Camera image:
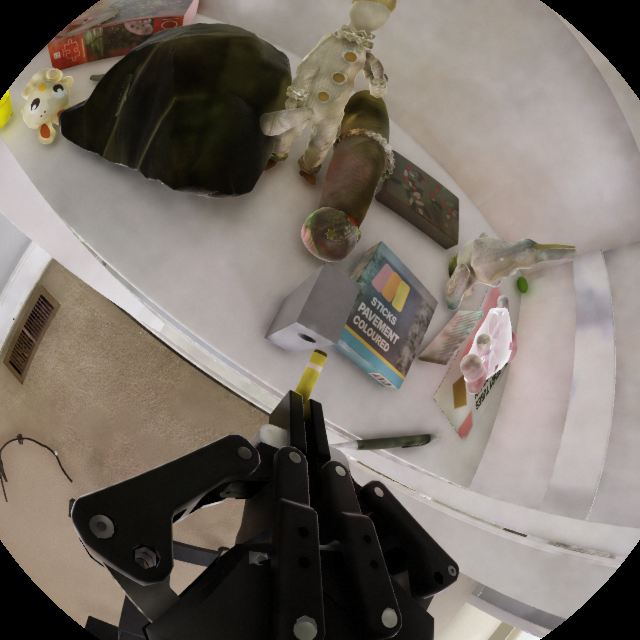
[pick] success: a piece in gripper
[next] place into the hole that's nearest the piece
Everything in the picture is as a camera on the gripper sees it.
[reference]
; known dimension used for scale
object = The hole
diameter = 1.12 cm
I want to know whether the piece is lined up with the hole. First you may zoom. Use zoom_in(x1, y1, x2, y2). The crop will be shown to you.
zoom_in(280, 300, 380, 400)
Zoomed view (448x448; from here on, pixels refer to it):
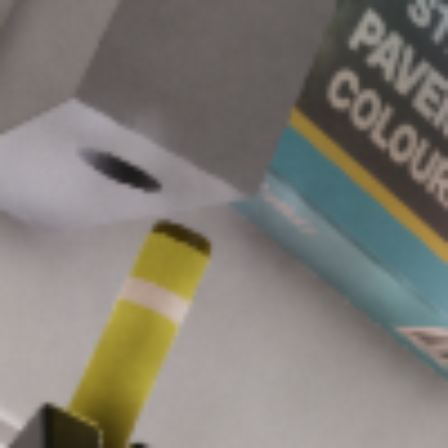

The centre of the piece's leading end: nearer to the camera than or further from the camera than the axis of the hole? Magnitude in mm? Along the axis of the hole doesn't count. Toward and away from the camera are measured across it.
Unclear from this view: somewhere between 6.0 mm nearer and 4.0 mm further. I'd look again from closer, or from another side.

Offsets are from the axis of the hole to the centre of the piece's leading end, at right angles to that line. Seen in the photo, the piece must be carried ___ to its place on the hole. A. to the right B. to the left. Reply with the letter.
B

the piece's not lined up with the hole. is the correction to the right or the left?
to the left

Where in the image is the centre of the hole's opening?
(119, 170)

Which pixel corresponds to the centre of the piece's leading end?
(184, 232)

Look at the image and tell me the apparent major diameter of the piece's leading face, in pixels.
63 px

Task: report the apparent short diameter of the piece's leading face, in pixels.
13 px

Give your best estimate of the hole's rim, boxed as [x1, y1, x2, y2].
[77, 148, 161, 192]

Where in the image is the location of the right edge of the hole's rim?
(161, 189)

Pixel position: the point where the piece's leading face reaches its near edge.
(188, 227)

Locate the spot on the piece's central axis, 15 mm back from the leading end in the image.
(132, 348)

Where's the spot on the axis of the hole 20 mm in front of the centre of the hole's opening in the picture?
(50, 319)

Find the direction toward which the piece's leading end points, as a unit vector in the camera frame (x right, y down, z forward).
[0.40, -0.86, 0.31]

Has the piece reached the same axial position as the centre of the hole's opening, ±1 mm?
no

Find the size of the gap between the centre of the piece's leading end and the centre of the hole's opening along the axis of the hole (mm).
4.5 mm

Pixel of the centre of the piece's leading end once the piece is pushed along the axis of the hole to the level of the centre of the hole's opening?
(199, 199)
